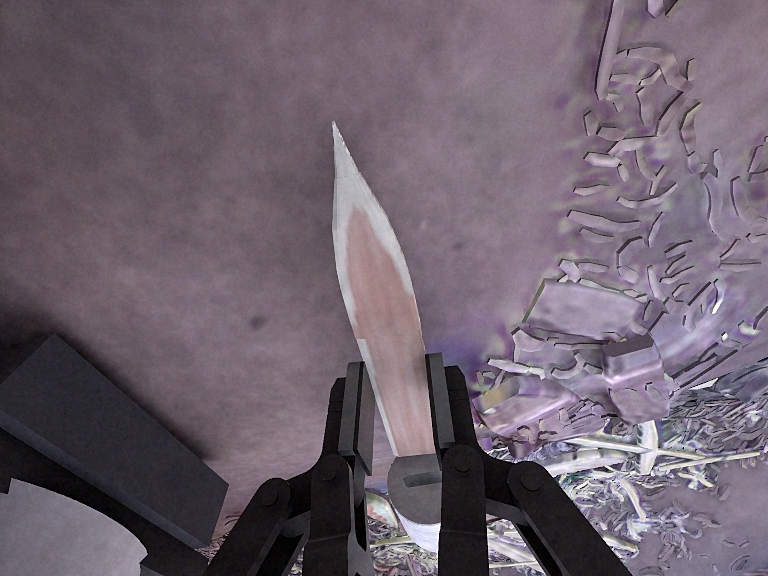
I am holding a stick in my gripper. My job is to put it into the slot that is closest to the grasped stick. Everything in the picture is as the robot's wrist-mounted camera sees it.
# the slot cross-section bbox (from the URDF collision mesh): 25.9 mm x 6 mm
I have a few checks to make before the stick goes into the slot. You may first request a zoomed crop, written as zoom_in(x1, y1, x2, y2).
zoom_in(290, 270, 540, 520)
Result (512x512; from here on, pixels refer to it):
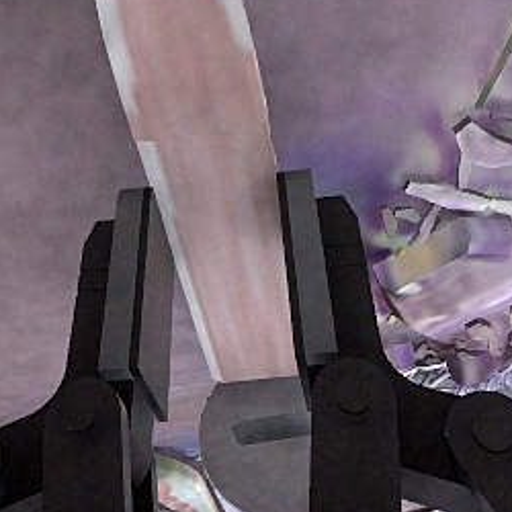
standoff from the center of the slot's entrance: 18.8 mm
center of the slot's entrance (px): [282, 426]
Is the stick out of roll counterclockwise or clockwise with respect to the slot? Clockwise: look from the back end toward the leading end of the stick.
clockwise
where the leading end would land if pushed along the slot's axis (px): [279, 409]
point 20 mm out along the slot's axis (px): [266, 383]
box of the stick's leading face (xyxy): [212, 355, 316, 382]
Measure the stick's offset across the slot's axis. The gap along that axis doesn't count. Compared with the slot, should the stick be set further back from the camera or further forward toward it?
Further forward
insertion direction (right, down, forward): [0.25, 0.78, 0.57]
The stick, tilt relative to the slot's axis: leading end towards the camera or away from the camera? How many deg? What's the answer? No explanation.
towards, 3°
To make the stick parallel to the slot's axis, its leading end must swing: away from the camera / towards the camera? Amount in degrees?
away, 3°
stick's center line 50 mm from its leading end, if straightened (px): [214, 234]
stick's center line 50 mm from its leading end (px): [225, 220]
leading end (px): [264, 368]
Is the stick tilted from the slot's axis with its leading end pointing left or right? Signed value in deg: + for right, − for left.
-4
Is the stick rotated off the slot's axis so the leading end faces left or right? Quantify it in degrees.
left, 4°
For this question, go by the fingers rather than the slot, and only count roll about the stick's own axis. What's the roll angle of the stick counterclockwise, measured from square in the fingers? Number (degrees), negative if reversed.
1
